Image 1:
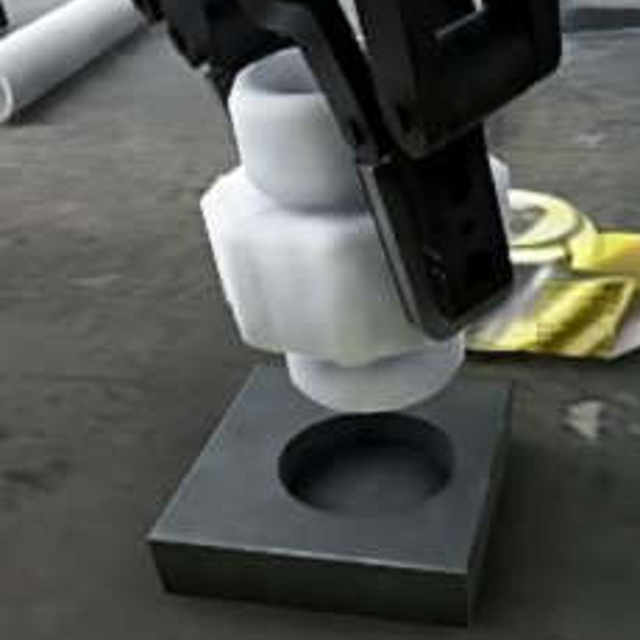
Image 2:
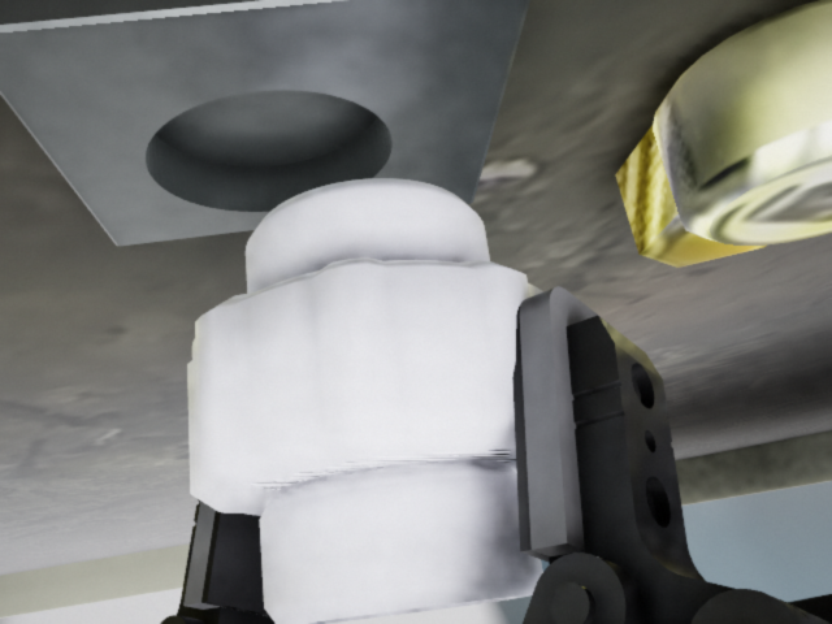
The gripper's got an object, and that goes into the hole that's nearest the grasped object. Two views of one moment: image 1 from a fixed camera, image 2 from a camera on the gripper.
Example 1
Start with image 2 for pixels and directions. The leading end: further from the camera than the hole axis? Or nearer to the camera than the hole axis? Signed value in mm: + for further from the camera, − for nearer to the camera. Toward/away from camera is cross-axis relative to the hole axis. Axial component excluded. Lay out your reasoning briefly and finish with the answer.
Image 2: leading end at (365, 234), hole at (272, 159)
Image 1: leading end at (378, 367), hole at (367, 459)
Let g be the gap along the axis, d the offset away from image 2's camera, and s the offset to the right in image 2
s ≈ 15.0 mm
In image 2 it looks 14.7 mm out along the axis: 0.88 g + 0.48 d - 0.03 s = 14.7
In image 1 it looks 4.7 mm across the axis (right is positive): 0.96 d + 0.28 s = 4.7
Solving: g = 16.9 mm, d = 0.5 mm
=> +0.5
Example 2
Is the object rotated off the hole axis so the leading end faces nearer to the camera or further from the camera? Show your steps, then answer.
If it were straight, the object would be seen about 67° from end-on
It's seen about 63° from end-on
Its back end leans 67 - 63 = 4° nearer to the camera, so its leading end points further from the camera
=> Further
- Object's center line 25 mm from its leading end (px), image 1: (363, 268)
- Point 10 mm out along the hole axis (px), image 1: (364, 425)
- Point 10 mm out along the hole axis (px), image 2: (278, 207)
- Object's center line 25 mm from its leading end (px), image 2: (379, 364)
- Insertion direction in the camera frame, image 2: [-0.16, -0.94, 0.29]
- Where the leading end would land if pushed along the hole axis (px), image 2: (352, 151)
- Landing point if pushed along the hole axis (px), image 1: (382, 427)
